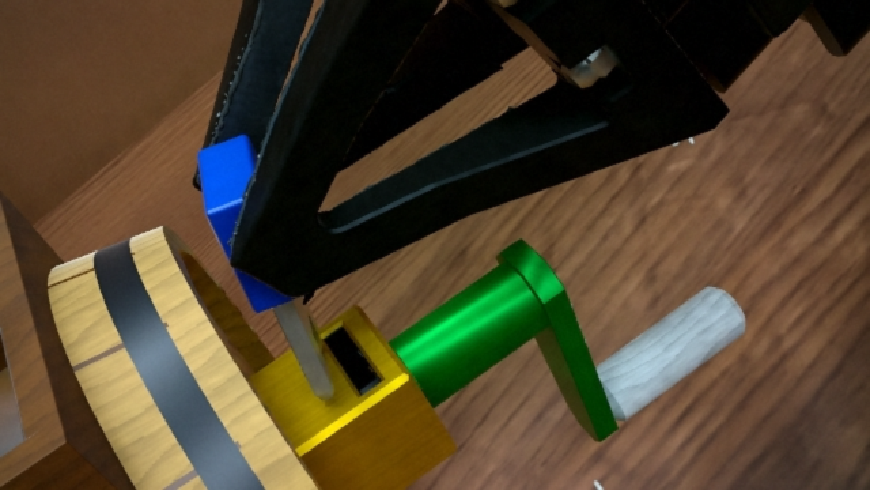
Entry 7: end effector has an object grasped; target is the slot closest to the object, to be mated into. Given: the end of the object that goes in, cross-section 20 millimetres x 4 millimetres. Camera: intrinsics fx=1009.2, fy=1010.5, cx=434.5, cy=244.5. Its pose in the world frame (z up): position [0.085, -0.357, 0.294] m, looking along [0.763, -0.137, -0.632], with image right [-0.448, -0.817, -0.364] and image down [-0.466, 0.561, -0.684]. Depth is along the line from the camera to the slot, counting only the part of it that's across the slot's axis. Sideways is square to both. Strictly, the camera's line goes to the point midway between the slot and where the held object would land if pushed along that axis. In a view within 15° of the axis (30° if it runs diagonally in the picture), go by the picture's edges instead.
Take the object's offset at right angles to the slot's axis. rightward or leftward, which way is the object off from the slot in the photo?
leftward

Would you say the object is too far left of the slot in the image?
Yes

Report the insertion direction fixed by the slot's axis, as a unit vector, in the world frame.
[0.00, 0.00, -1.00]

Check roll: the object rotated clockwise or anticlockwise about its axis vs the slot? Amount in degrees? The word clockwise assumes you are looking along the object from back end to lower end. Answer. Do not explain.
12 deg clockwise

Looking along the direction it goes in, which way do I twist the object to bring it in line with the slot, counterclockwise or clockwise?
Twist it 12° counterclockwise.

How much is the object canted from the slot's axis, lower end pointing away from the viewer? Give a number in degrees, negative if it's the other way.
0

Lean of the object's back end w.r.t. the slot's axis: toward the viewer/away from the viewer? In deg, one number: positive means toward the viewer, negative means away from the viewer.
0

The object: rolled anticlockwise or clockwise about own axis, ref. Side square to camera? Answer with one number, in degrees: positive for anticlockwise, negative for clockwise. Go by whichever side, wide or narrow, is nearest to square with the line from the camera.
-8

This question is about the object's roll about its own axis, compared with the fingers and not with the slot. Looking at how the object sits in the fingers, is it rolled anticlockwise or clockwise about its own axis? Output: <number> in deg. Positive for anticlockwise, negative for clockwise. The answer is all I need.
-9

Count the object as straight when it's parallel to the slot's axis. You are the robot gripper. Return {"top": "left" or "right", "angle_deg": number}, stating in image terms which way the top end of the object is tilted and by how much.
{"top": "right", "angle_deg": 8}

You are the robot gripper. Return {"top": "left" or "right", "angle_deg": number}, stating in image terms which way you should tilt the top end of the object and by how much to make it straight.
{"top": "left", "angle_deg": 8}

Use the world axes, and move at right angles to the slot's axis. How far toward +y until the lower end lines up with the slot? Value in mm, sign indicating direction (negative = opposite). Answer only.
-6.2

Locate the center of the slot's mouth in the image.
(349, 357)

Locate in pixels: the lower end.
(321, 370)

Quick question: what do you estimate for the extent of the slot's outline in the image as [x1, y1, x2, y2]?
[320, 322, 382, 395]

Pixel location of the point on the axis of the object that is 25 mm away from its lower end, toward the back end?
(278, 280)

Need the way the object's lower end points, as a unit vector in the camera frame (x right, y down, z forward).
[0.25, 0.75, 0.61]

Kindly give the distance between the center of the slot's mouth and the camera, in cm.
20.9 cm

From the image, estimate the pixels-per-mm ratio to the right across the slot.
4.9

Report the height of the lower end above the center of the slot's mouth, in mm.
1.5

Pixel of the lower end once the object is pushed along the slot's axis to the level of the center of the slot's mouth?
(324, 374)

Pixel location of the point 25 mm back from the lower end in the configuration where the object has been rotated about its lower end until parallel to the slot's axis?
(263, 289)

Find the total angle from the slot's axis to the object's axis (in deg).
8
